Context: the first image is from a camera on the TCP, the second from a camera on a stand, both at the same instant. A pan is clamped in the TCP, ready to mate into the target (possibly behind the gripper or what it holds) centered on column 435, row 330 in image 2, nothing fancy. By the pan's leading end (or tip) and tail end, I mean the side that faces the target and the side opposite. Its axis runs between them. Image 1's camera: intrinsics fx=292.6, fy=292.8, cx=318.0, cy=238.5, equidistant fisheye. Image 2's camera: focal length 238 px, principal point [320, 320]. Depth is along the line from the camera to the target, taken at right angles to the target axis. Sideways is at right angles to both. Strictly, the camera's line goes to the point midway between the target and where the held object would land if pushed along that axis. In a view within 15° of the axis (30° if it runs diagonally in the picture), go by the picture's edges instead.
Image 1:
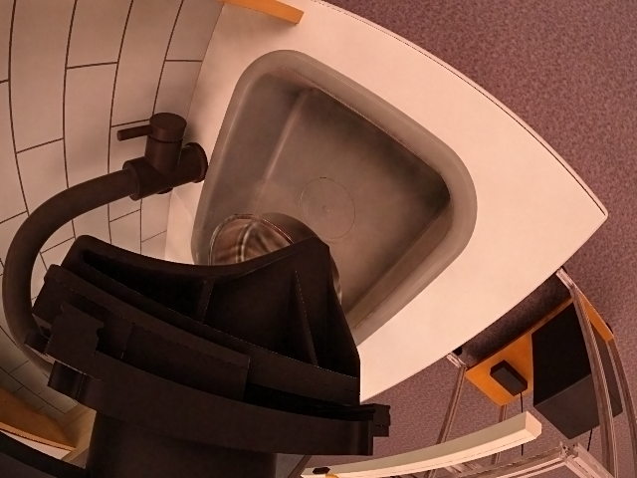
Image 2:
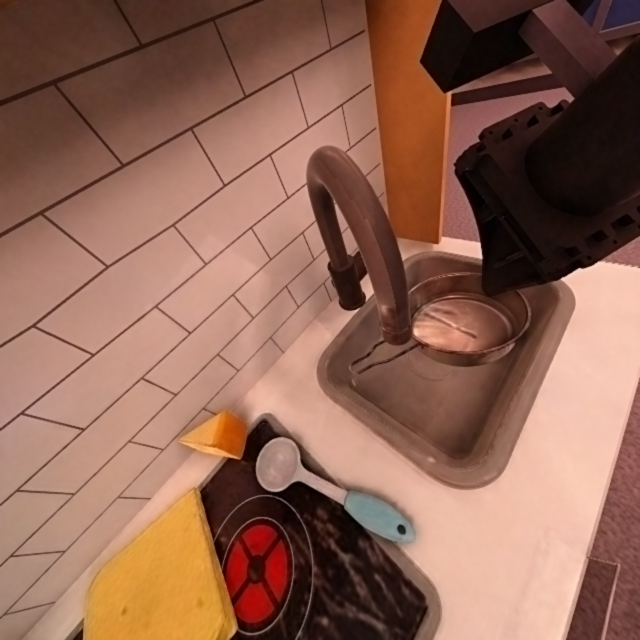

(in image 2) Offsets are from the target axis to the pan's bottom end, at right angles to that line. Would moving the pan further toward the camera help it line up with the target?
No
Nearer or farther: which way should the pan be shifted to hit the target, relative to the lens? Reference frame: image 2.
Farther
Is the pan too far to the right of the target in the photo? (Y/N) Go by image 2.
Y
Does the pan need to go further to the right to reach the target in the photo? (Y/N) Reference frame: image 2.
N
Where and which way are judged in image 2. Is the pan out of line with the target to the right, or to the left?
right
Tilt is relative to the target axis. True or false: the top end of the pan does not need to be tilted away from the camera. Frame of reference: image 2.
True
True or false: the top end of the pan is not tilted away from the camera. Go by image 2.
False
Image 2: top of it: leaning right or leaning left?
left
